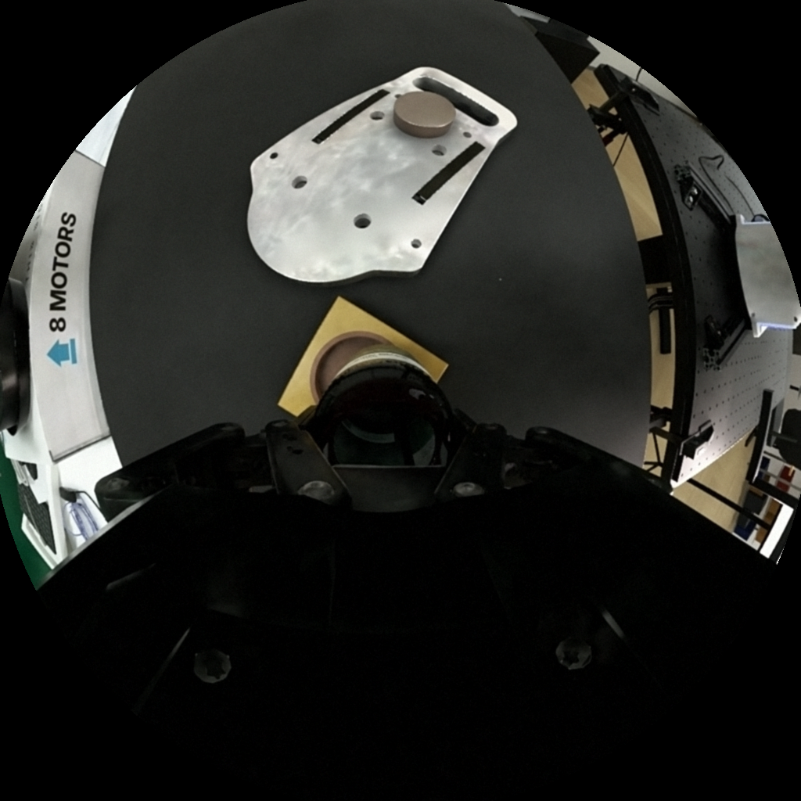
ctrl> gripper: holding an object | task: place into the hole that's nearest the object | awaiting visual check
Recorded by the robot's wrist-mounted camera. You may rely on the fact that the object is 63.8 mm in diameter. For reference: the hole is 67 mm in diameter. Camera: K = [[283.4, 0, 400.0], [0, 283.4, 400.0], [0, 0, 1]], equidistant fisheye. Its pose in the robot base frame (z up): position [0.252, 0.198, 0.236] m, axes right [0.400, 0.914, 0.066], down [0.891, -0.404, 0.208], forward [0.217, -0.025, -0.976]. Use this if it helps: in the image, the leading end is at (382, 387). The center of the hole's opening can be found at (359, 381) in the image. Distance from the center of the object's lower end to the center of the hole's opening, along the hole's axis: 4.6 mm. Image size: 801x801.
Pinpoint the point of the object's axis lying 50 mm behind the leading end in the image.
(383, 409)
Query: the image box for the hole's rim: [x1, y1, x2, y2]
[314, 336, 404, 425]
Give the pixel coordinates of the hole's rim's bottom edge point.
(360, 425)
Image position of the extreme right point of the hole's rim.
(404, 381)
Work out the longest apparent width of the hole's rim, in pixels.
90 px
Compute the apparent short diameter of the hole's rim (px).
88 px
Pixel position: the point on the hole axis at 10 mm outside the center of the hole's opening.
(357, 383)
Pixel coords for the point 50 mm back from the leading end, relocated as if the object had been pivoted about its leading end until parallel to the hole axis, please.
(382, 402)
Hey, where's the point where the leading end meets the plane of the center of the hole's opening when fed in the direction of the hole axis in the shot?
(382, 386)
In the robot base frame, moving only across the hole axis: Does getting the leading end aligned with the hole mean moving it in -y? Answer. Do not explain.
Yes
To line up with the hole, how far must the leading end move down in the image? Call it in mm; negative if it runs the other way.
-3.8
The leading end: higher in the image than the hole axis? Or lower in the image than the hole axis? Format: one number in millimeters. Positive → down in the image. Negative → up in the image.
3.8
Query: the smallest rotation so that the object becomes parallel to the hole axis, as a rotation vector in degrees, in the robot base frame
[-2, -4, 0]
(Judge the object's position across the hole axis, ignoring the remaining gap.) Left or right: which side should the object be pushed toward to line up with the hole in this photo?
left
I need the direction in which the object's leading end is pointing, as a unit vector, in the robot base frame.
[-0.08, 0.03, -1.00]
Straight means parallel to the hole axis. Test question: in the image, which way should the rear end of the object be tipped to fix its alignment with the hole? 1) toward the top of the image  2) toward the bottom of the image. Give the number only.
1
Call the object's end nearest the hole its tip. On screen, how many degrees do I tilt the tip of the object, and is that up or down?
5°, down
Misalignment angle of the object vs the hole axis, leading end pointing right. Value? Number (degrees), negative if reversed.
0
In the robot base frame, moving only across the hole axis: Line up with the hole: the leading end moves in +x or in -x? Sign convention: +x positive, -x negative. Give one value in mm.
-10.3
